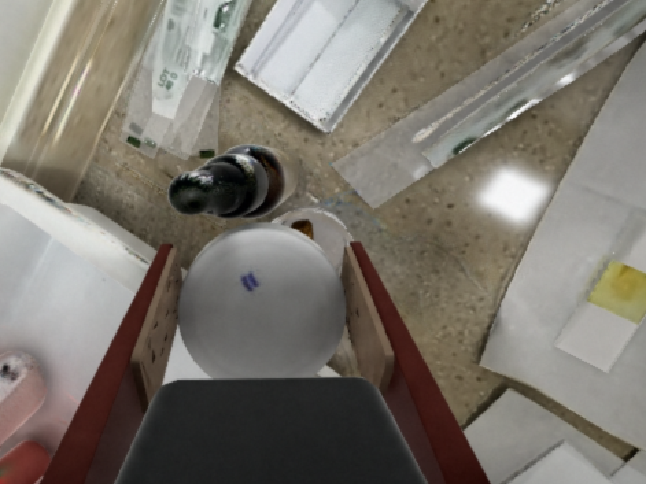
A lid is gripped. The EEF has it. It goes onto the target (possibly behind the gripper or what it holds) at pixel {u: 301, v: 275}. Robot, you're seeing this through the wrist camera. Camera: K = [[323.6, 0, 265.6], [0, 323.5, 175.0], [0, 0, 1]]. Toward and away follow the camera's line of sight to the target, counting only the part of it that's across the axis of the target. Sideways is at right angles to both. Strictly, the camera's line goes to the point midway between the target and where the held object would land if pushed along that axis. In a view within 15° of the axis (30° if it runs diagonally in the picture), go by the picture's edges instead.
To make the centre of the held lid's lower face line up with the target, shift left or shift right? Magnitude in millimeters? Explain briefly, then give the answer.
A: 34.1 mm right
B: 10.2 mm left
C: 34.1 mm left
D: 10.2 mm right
Leading end at [262, 300], target at [301, 275]
Gap along the axis ≈ 26.7 mm
Pushed straight on, it lands at [275, 273]
Its miss has a component of 24.7 px left
Scale that way ≈ 2.42 px/mm
Offset = 24.7 / 2.42 = 10.2 mm
Answer: D
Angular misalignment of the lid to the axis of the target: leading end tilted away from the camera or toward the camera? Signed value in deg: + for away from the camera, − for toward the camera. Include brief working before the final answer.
Leading end at [262, 300]
10 mm back along its center line: [262, 314]
If it were straight, that would be at [255, 314]
The difference has a component of 2.6 px toward the camera
At about 3.03 px/mm, that's 2.6 / 3.03 = 0.9 mm
Its rear end leans asin(0.9 / 10) = 5° that way, so its leading end points away from the camera
Answer: 5
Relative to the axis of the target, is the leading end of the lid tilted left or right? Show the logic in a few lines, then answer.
Leading end at [262, 300]
10 mm back along its center line: [262, 314]
If it were straight, that would be at [255, 314]
The difference has a component of 6.8 px right
At about 3.24 px/mm, that's 6.8 / 3.24 = 2.1 mm
Its rear end leans asin(2.1 / 10) = 12° that way, so its leading end points left
Answer: left
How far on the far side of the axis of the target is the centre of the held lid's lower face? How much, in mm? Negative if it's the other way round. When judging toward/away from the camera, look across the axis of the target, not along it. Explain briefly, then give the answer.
Leading end at [262, 300], target at [301, 275]
Gap along the axis ≈ 26.7 mm
Pushed straight on, it lands at [275, 273]
Its miss has a component of 9.1 px away from the camera
Scale that way ≈ 2.29 px/mm
Offset = 9.1 / 2.29 = 4.0 mm
Answer: 4.0
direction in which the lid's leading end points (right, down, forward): [-0.02, -0.04, 1.00]
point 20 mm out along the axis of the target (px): [296, 295]
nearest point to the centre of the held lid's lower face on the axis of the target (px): [294, 303]
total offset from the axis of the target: 11.0 mm
